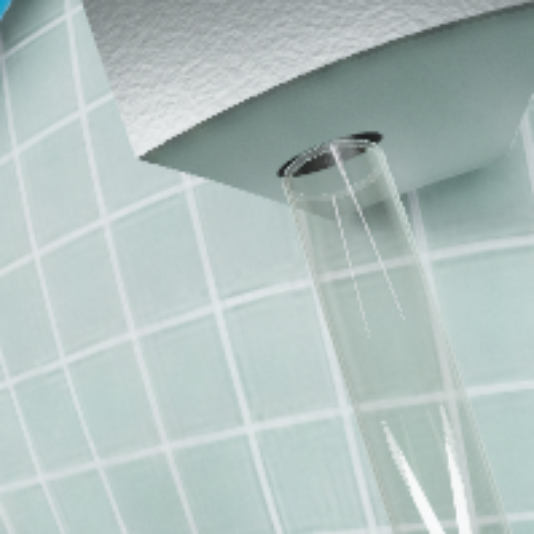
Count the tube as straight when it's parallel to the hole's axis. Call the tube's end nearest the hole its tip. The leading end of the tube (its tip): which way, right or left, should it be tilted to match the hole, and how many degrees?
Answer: Left, 2°
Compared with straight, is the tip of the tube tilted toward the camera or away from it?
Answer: The tip is tilted 19° away from the camera.
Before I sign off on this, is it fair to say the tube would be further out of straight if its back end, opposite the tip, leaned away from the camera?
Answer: No
